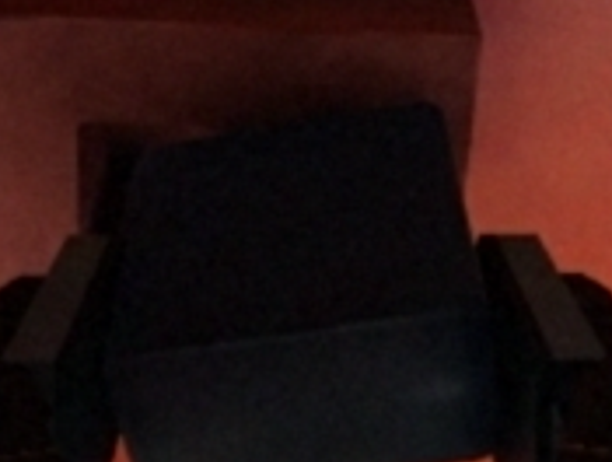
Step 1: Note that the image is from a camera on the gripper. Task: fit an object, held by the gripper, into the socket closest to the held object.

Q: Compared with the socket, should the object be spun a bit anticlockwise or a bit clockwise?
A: clockwise

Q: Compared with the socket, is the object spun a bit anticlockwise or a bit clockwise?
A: anticlockwise

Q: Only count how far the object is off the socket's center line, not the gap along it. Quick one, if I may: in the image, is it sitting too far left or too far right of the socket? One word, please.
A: right

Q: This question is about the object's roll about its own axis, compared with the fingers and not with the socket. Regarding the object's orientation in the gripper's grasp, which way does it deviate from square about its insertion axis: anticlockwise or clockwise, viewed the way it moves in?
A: Anticlockwise

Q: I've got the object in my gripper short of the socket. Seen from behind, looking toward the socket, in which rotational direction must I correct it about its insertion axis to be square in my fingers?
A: Clockwise

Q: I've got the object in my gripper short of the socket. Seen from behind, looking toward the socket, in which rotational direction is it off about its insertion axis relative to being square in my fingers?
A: Counter-clockwise

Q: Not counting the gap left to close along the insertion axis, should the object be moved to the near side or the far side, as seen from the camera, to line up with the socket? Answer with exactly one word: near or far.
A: far
